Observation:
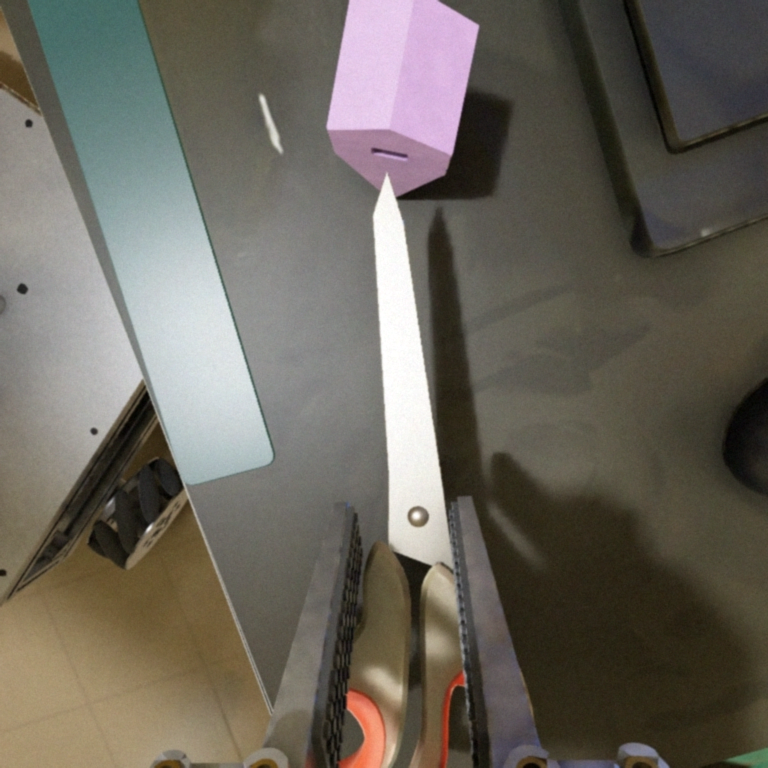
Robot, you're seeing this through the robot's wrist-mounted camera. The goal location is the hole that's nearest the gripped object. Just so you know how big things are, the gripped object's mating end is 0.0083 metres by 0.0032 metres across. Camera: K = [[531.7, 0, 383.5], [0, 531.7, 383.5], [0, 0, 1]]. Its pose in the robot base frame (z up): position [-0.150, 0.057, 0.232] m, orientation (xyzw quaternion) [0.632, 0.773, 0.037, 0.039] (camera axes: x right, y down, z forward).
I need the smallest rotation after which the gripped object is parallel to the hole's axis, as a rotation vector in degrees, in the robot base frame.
[0, 0, -13]
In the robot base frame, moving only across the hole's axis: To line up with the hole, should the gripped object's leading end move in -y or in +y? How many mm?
-y, 0.4 mm
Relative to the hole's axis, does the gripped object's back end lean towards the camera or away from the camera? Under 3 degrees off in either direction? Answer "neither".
neither
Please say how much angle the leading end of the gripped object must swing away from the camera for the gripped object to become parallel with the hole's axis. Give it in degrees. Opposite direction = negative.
-1
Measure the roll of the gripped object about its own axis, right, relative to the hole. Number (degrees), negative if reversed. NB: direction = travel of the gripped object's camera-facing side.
-3
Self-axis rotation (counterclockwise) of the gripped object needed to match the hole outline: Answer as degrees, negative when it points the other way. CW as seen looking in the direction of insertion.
-3
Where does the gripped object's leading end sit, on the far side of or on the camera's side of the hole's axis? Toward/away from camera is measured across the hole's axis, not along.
Camera's side
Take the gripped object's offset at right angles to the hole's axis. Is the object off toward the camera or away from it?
toward
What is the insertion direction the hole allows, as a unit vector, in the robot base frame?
[-1.00, 0.00, 0.00]
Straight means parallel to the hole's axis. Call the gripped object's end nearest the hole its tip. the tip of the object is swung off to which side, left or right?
left
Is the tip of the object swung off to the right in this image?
No.
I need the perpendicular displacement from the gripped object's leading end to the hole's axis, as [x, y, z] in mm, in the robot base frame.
[0.0, -0.4, -2.5]
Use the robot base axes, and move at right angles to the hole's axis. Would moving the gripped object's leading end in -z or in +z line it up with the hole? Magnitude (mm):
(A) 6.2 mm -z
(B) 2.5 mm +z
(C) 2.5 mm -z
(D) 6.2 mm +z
C
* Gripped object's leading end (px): (387, 171)
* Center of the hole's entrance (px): (389, 154)
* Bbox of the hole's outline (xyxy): [370, 147, 408, 161]
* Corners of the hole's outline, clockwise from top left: (370, 147), (408, 154), (407, 161), (371, 154)
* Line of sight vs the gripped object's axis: 74 degrees
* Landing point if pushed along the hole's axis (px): (390, 152)
